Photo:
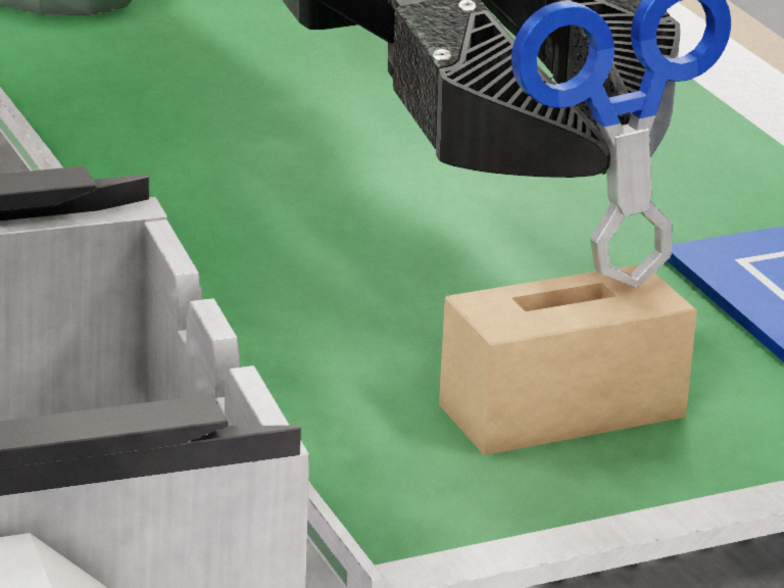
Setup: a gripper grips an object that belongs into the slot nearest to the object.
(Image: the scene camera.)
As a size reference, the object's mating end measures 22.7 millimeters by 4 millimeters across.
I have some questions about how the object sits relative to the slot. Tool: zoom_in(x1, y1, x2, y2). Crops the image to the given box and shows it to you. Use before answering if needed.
zoom_in(394, 0, 784, 390)
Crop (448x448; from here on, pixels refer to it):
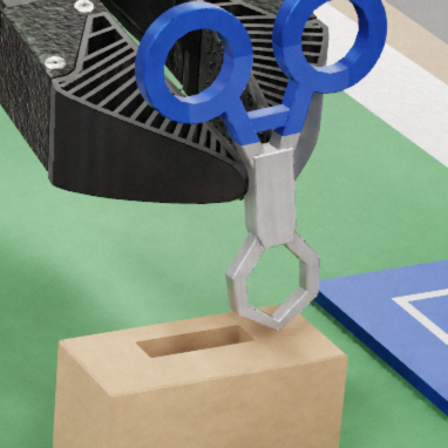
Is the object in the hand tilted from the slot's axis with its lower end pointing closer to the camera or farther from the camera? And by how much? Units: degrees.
2° closer
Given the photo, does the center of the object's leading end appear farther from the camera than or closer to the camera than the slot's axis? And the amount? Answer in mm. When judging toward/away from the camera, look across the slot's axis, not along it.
3.0 mm farther
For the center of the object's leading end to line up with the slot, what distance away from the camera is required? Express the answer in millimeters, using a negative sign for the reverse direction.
-3.0
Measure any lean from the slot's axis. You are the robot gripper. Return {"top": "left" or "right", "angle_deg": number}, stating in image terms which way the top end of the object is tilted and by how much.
{"top": "left", "angle_deg": 7}
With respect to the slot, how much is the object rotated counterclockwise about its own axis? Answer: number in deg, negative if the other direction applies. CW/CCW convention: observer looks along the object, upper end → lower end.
-1
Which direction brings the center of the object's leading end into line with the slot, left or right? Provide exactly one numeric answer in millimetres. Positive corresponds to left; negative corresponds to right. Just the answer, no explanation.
18.3
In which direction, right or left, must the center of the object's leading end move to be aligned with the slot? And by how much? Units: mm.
18.3 mm left
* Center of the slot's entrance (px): (195, 341)
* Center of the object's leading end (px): (275, 327)
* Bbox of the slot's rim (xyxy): [134, 324, 255, 358]
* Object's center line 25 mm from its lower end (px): (271, 228)
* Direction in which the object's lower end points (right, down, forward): [0.08, 0.91, 0.41]
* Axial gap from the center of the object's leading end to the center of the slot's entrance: 3.7 mm
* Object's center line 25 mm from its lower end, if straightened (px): (284, 230)
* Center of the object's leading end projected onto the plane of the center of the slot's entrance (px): (274, 342)
